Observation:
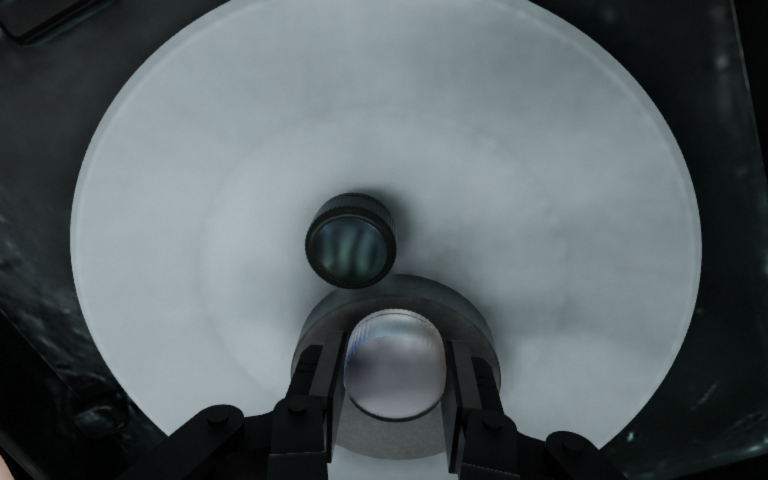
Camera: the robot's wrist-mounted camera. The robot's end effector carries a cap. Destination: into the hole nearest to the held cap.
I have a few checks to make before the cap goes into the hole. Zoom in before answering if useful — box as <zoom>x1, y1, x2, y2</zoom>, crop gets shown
<zoom>250, 180, 510, 440</zoom>
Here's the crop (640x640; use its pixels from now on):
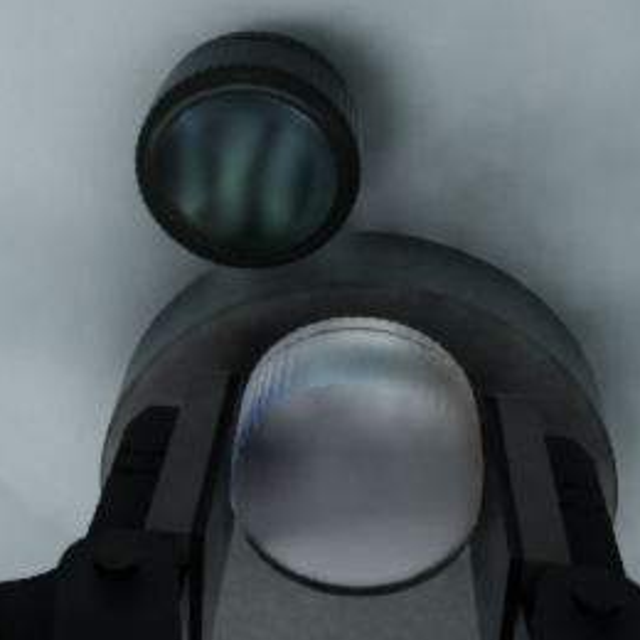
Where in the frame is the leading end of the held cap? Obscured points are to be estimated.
(358, 413)
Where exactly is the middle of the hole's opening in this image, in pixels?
(356, 505)
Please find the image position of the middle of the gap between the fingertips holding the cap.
(357, 469)
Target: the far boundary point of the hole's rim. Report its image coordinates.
(352, 596)
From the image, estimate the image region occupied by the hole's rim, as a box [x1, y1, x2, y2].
[235, 407, 477, 596]
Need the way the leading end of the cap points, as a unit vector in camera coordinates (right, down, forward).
[0.05, -0.43, 0.90]
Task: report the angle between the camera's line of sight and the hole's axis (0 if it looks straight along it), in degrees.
41
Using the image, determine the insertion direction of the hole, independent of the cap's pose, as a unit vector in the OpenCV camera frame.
[0.04, -0.43, 0.90]
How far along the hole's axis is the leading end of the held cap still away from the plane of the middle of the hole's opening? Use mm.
2.9 mm
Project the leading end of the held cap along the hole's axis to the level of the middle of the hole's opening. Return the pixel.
(359, 400)
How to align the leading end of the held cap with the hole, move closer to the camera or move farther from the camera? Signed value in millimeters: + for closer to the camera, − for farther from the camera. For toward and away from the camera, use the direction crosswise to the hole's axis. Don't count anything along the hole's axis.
-18.8
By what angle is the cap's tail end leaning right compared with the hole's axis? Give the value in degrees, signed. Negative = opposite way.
0
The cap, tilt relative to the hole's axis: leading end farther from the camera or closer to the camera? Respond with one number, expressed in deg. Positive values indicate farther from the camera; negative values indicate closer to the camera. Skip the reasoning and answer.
0
